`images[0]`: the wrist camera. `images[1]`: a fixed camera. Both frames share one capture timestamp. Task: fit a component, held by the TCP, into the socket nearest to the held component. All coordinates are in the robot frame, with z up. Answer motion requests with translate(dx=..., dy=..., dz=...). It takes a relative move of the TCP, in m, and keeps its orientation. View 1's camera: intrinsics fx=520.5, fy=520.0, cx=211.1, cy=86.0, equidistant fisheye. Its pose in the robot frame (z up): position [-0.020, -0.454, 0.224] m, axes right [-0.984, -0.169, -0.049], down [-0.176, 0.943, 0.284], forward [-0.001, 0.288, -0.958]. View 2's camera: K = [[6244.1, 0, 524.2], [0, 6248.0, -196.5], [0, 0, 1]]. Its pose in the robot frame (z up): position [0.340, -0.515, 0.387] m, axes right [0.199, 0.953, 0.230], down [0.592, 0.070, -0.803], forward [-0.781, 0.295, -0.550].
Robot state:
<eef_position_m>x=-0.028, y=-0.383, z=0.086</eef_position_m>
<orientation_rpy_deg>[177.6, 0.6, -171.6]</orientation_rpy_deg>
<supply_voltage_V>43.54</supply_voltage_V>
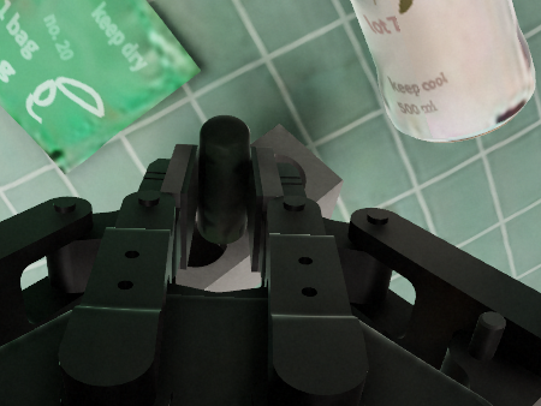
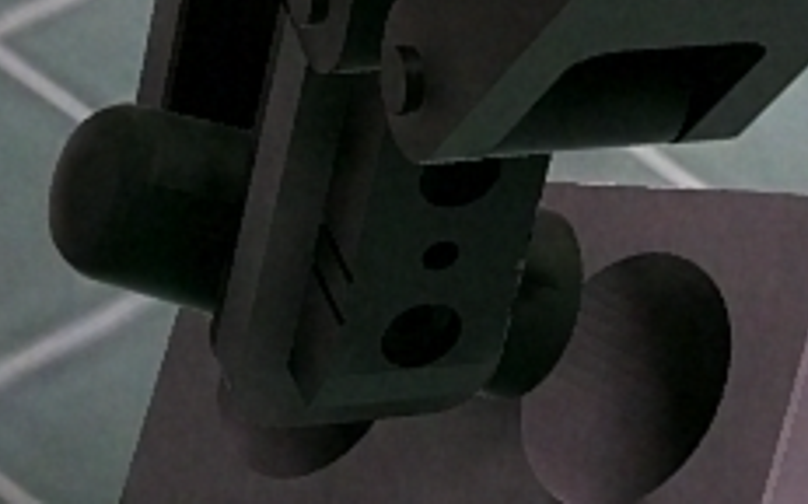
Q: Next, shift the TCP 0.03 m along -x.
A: translate(dx=-0.030, dy=0.000, dz=0.000)

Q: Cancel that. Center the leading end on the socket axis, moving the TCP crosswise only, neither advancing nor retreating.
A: translate(dx=0.008, dy=0.003, dz=0.002)
